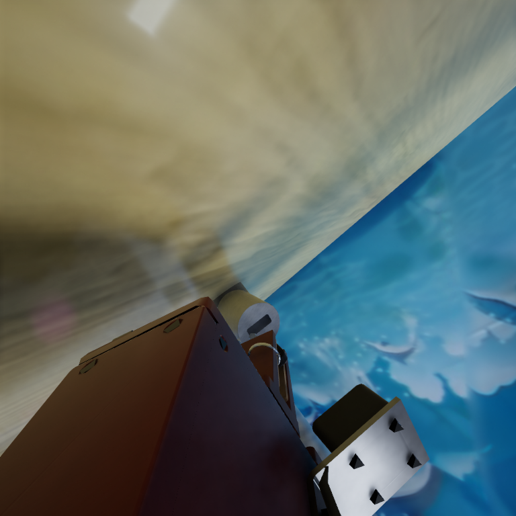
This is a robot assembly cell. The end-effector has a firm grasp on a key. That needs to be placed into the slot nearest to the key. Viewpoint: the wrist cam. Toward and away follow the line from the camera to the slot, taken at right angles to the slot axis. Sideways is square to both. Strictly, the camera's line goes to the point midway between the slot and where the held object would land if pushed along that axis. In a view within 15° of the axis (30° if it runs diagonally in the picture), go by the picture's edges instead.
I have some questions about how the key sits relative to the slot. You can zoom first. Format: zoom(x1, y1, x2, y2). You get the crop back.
zoom(200, 280, 300, 380)
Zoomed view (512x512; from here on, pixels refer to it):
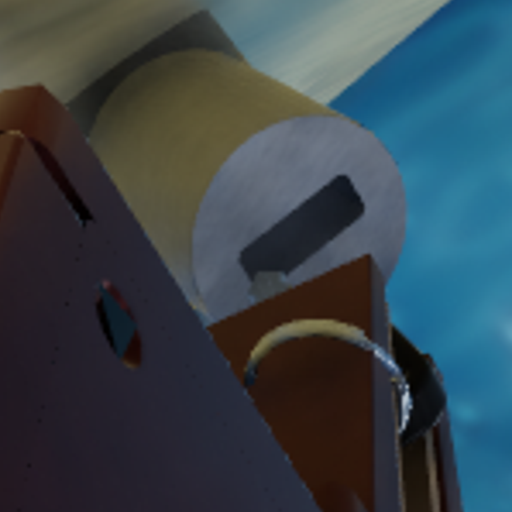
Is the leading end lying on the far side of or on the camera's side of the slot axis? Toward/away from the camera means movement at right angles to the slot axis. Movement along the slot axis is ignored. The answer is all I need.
Camera's side
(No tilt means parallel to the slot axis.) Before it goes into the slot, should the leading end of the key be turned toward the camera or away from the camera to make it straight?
toward
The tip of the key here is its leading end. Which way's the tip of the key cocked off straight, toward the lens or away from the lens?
Away
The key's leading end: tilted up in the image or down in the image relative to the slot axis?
Up
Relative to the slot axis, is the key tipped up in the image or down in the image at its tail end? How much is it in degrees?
Down, 10 deg
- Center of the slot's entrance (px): (302, 233)
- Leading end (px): (260, 276)
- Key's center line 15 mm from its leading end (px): (291, 328)
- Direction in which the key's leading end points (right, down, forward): [-0.25, -0.19, 0.95]
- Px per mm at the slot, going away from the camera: 6.8
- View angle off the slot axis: 33 deg
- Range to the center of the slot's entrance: 22.5 cm
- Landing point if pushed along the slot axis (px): (251, 269)
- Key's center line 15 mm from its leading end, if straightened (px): (316, 319)
